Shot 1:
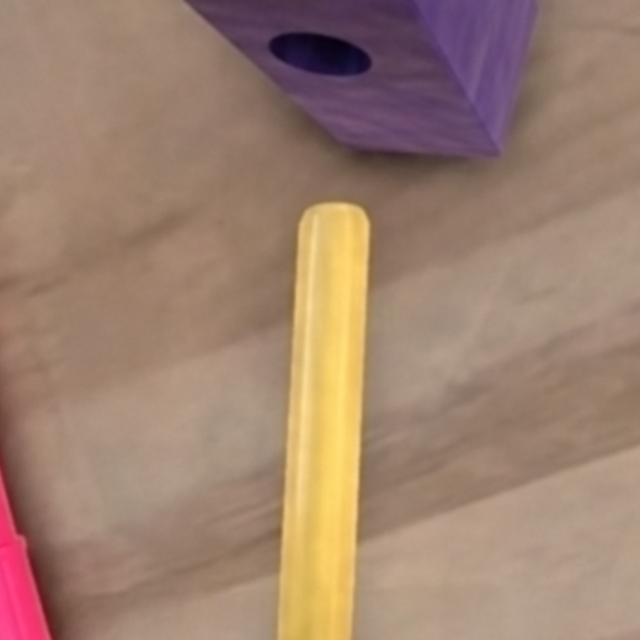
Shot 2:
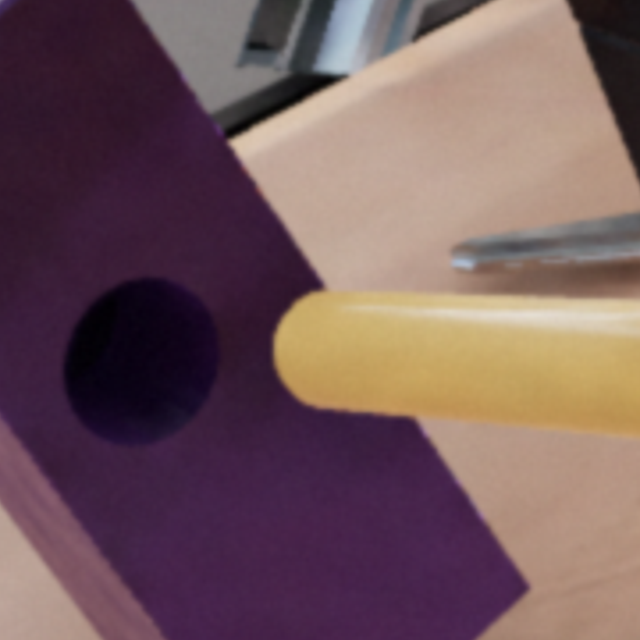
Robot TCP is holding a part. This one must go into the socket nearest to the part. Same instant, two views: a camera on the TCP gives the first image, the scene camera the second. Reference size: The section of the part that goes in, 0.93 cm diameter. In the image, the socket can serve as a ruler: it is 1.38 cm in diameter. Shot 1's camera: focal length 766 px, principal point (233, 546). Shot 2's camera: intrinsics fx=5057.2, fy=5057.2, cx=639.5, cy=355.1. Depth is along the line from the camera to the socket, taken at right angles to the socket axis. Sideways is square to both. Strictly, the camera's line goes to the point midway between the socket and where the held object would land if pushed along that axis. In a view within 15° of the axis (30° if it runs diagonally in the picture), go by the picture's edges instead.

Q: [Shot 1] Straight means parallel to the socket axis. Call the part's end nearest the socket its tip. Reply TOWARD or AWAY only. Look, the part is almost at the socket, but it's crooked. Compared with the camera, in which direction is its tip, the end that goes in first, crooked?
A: AWAY
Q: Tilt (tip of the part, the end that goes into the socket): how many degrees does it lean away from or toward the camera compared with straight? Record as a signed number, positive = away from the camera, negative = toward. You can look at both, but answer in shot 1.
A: 9°
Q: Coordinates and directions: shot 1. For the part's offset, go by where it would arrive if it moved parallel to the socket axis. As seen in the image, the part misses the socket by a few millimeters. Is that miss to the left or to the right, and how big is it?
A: To the right, 5.9 mm
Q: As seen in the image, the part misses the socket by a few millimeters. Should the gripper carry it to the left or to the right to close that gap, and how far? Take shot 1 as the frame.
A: To the left, 5.9 mm
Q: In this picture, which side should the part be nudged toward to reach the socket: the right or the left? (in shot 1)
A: It should be nudged toward the left.
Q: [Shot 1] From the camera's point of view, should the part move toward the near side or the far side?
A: Toward the far side.
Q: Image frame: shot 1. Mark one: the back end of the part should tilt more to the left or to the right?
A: left
